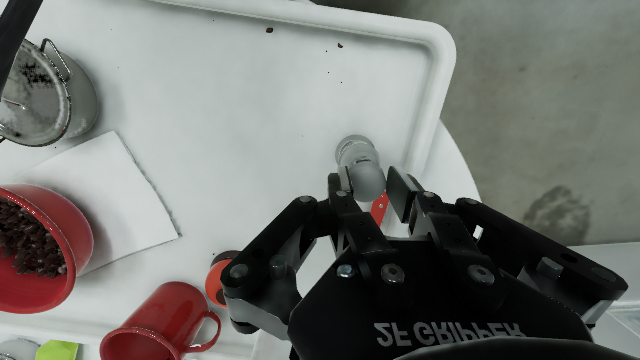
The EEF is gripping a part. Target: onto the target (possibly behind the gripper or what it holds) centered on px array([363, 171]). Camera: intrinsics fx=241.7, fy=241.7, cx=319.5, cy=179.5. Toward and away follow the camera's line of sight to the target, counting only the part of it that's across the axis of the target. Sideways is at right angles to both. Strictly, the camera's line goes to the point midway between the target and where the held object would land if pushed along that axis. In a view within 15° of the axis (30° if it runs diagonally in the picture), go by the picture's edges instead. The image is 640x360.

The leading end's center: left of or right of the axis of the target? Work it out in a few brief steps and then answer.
Leading end at (364, 180), target at (363, 171)
Gap along the axis ≈ 30.7 mm
Pushed straight on, it lands at (359, 169)
Its miss has a component of 2.8 px left
Scale that way ≈ 1.2 px/mm
Offset = 2.8 / 1.2 = 2.3 mm
Final answer: left
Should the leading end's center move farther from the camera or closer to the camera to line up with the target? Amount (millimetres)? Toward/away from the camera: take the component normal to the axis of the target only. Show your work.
Leading end at (364, 180), target at (363, 171)
Gap along the axis ≈ 30.7 mm
Pushed straight on, it lands at (359, 169)
Its miss has a component of 3.0 px closer to the camera
Scale that way ≈ 1.13 px/mm
Offset = 3.0 / 1.13 = 2.7 mm
Final answer: 2.7 mm farther
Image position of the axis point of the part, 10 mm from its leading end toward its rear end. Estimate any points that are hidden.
(367, 186)
